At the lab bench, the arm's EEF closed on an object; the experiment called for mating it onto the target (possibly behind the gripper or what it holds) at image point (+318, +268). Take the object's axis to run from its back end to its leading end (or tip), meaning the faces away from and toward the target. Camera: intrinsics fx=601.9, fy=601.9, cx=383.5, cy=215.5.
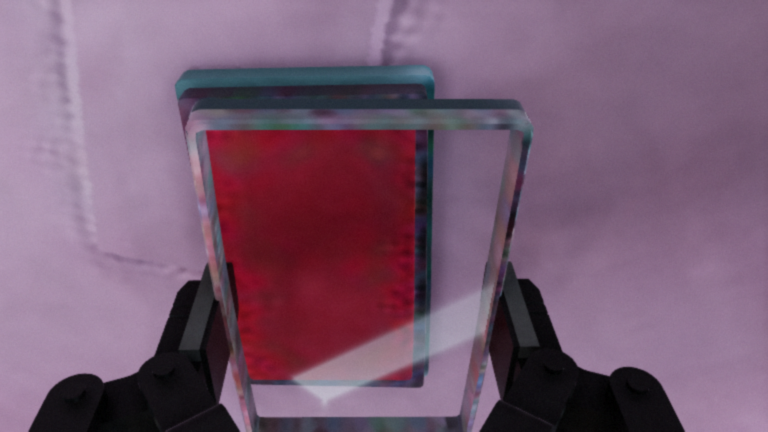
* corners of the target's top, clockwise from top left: [170, 98], [430, 94], [425, 390], [241, 390]
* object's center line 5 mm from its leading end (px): [358, 309]
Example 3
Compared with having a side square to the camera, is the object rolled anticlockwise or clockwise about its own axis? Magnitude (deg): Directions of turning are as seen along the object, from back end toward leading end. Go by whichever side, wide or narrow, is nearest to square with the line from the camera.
0°
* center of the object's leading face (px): [358, 297]
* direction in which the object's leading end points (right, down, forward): [-0.04, -0.62, 0.78]
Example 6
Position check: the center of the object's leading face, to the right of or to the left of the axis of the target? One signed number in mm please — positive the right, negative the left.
13
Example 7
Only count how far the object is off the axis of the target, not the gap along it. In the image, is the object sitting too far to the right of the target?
Yes
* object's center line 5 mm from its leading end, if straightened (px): [357, 309]
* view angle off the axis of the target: 40°
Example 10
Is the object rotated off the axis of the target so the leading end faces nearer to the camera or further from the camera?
nearer
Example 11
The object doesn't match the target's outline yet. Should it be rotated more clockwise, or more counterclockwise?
It should be rotated more counterclockwise.
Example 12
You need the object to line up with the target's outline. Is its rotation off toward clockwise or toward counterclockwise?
It's off toward clockwise.
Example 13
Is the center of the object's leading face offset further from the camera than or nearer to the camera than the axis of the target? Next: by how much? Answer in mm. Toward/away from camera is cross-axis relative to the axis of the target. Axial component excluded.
nearer, 11 mm
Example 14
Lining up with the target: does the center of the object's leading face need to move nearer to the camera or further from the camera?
further
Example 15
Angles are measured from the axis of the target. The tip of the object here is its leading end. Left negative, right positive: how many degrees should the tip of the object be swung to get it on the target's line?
4°
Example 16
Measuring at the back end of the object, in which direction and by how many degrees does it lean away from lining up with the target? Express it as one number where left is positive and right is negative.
-4°
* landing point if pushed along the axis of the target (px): [362, 247]
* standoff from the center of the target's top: 24 mm
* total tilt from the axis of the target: 5°
